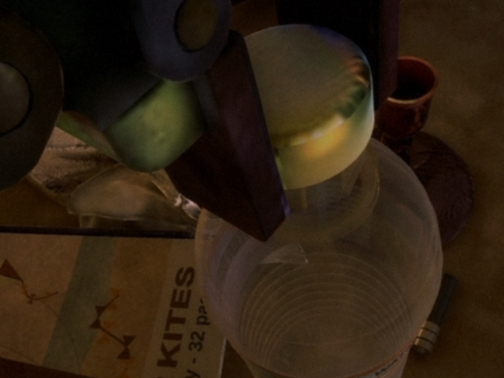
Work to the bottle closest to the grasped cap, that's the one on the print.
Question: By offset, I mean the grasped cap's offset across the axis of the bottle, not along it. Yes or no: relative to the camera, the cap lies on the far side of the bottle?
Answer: No
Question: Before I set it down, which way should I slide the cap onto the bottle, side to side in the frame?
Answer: Right
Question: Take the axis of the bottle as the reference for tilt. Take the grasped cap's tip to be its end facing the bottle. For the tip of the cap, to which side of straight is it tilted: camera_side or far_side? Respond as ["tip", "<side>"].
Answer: ["tip", "camera_side"]
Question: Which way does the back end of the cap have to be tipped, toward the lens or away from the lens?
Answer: Toward the lens
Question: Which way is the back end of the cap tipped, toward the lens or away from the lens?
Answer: Away from the lens
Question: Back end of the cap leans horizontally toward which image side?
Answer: Left
